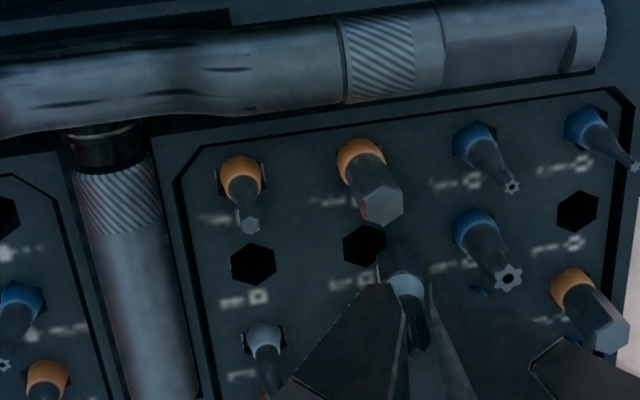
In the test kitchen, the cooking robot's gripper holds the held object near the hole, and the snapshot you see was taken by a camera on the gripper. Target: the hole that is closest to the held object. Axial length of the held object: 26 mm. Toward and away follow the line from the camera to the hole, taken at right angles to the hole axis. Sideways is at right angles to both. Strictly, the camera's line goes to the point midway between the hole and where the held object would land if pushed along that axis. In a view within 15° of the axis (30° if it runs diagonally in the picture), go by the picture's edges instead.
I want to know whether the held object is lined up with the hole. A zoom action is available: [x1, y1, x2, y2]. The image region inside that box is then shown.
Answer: [270, 170, 500, 400]
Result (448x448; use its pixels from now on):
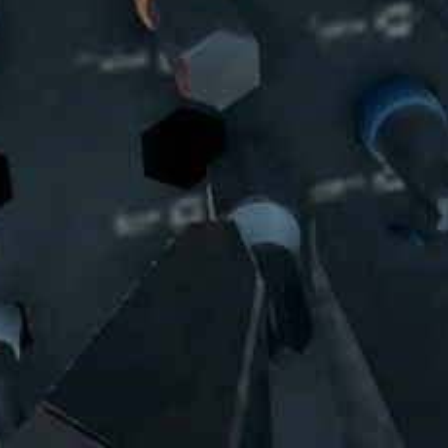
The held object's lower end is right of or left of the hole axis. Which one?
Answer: right
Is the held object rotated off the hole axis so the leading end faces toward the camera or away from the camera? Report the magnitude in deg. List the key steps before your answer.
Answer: Leading end at x=246, y=180
20 mm back along its center line: x=274, y=312
If it were straight, that would be at x=321, y=334
The difference has a component of 35.4 px toward the camera
At about 11.11 px/mm, that's 35.4 / 11.11 = 3.2 mm
Its back end leans asin(3.2 / 20) = 9° that way, so its leading end points away from the camera
Final answer: 9° away
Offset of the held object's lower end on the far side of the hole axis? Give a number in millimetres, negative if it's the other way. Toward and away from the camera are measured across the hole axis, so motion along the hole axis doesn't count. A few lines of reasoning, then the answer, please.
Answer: Leading end at x=246, y=180, hole at x=185, y=148
Gap along the axis ≈ 2.7 mm
Pushed straight in, it lands at x=237, y=162
Its miss has a component of 34.3 px away from the camera
Scale that way ≈ 10.06 px/mm
Offset = 34.3 / 10.06 = 3.4 mm
Final answer: 3.4
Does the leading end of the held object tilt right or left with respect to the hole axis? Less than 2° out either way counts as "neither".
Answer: right
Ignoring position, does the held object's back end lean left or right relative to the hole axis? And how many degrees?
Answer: 7° left
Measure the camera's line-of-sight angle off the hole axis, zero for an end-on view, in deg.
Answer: 34
